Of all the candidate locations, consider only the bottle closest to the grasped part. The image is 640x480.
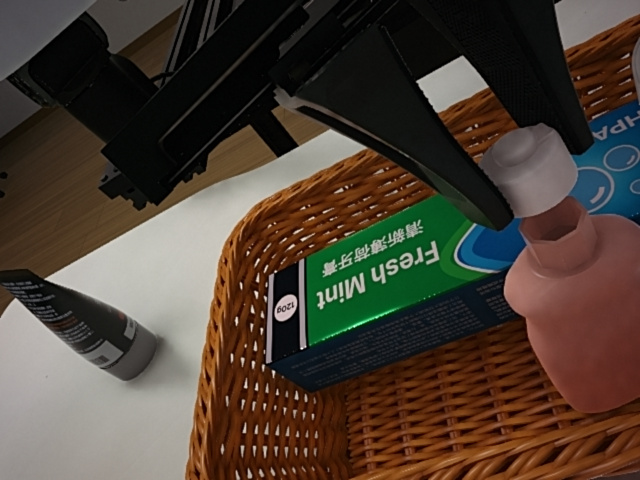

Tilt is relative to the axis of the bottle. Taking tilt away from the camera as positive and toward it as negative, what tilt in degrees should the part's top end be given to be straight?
-8°
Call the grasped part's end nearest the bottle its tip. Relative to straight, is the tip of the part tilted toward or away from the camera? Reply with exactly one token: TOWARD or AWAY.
TOWARD
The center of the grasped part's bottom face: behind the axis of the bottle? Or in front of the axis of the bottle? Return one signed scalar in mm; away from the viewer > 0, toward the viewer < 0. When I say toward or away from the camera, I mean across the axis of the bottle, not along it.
4.9
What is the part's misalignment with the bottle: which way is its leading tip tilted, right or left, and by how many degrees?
Right, 6 degrees
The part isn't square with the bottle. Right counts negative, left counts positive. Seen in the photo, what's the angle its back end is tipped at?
6°
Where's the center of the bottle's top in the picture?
[551, 219]
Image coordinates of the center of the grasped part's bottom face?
[536, 188]
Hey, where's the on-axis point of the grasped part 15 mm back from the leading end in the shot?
[513, 152]
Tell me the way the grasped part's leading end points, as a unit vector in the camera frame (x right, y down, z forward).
[0.61, 0.65, 0.46]
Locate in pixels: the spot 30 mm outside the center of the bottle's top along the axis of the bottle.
[520, 152]
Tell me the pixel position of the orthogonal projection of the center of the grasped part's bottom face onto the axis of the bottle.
[541, 198]
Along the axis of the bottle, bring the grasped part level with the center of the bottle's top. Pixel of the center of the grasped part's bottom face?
[545, 209]
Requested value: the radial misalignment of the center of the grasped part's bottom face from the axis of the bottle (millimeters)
4.9 mm
